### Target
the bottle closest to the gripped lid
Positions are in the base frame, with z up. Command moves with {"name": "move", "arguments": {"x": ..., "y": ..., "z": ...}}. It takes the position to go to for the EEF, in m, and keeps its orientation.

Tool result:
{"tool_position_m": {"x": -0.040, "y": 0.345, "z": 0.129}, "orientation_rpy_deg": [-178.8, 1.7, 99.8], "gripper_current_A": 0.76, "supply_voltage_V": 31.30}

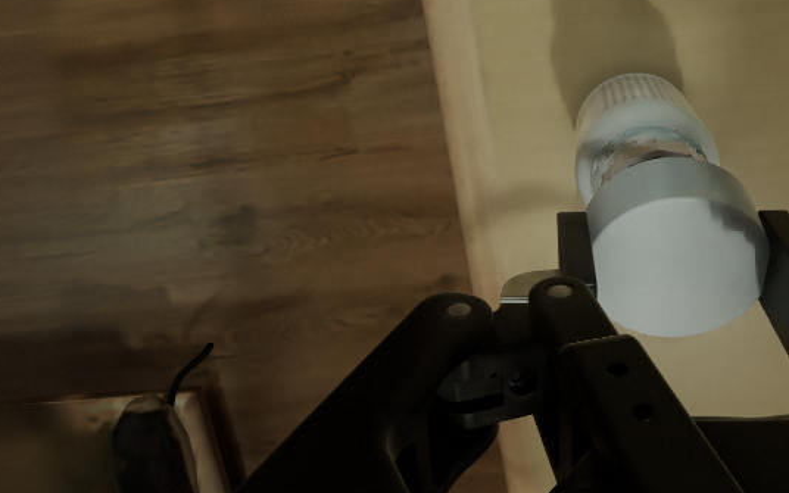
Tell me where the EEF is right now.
{"x": -0.040, "y": 0.345, "z": 0.129}
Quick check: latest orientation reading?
[-178.8, 1.7, 99.8]
